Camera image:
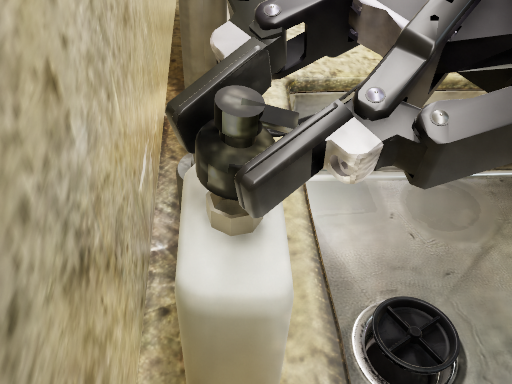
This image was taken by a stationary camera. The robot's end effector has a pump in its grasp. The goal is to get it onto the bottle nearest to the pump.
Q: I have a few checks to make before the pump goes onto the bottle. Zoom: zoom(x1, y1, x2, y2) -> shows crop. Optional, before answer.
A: zoom(100, 40, 320, 260)
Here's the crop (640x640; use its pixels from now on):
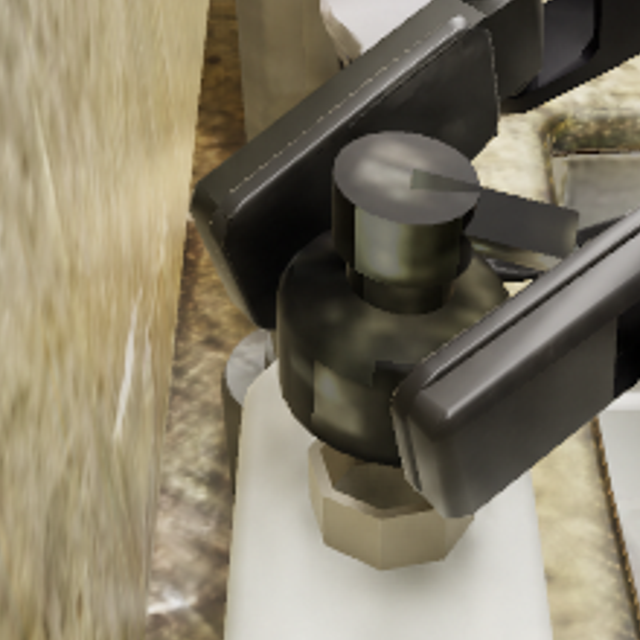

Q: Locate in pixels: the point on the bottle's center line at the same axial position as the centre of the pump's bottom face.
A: (392, 390)

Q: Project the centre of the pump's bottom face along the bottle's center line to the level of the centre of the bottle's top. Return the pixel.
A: (391, 454)

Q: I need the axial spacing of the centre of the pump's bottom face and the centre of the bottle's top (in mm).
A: 10.6 mm

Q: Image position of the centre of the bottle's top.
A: (392, 457)

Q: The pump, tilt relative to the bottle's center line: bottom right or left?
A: left

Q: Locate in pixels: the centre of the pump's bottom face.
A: (391, 387)

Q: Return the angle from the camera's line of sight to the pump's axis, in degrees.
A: 41 deg

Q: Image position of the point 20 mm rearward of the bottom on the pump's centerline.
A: (401, 256)

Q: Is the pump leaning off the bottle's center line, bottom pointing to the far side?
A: yes

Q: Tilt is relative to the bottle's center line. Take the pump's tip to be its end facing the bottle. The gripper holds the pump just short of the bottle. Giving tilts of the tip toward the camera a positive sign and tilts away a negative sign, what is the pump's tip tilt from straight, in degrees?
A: -7°

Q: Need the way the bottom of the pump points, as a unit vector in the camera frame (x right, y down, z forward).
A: [-0.08, 0.63, 0.78]

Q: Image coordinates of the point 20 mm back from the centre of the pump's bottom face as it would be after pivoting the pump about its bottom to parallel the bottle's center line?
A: (391, 241)

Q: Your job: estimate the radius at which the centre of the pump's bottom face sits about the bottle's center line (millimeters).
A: 0.5 mm

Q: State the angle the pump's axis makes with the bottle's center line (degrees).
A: 7 deg
